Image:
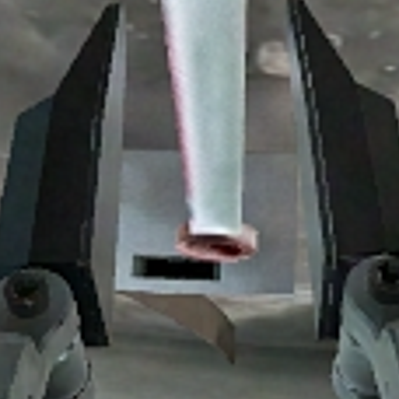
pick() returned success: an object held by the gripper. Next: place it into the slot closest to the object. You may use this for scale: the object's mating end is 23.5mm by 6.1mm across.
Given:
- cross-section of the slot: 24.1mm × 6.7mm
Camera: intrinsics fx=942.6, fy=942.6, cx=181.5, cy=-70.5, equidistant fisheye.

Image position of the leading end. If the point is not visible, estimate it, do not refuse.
(217, 251)
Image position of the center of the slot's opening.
(175, 267)
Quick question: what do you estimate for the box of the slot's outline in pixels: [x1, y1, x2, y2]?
[137, 255, 214, 279]
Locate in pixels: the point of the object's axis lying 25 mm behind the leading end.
(215, 227)
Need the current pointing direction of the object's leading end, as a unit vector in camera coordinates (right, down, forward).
[0.05, 0.59, 0.81]
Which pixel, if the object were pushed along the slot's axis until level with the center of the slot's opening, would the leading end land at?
(219, 253)
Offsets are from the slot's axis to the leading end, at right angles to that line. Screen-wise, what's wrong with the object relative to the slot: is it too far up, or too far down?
It's too far up on the screen.
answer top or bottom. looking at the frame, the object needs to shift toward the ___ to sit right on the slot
bottom
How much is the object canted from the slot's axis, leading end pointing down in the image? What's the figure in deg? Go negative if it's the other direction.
13
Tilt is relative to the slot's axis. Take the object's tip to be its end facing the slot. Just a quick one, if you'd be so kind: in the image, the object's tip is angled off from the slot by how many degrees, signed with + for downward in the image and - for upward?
+13°
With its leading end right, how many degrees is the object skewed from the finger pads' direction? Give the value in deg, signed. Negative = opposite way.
0
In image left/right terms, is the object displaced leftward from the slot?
No
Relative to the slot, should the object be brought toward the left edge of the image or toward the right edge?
It should be brought toward the left edge.
